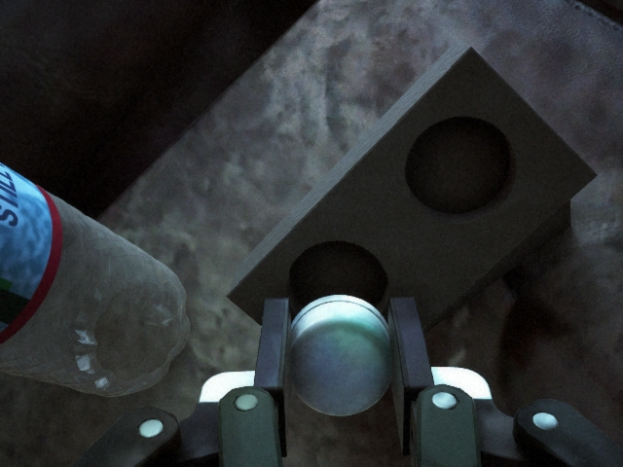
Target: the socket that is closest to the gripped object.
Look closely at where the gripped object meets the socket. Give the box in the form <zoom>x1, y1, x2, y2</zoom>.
<zoom>200, 200, 440, 440</zoom>
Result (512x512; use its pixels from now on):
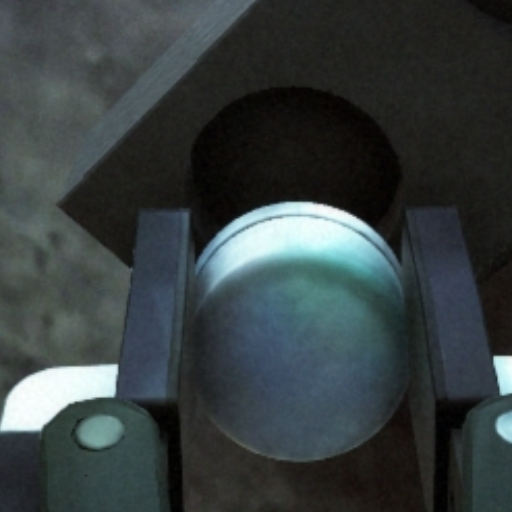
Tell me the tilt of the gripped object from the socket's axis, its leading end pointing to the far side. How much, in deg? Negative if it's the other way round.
+7
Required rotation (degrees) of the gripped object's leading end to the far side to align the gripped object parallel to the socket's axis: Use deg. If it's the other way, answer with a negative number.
-7
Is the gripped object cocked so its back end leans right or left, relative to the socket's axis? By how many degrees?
right, 4 degrees
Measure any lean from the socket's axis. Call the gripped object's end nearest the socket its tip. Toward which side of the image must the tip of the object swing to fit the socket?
Right
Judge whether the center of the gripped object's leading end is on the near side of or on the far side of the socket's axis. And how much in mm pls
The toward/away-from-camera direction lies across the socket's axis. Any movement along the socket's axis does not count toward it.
far side, 10.4 mm
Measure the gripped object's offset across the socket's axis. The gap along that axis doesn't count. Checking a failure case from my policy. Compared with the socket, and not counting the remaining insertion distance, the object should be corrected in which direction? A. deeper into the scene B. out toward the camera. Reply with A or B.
B
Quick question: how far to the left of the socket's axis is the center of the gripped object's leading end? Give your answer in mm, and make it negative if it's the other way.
-1.9
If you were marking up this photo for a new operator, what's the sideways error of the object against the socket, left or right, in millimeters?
Right, 1.9 mm
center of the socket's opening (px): (293, 189)
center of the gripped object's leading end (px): (297, 308)
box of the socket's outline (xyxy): [185, 86, 402, 287]
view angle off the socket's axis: 24 degrees
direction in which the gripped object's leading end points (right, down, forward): [0.00, -0.21, 0.98]
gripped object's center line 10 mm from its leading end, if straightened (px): (294, 348)
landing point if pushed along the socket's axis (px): (301, 259)
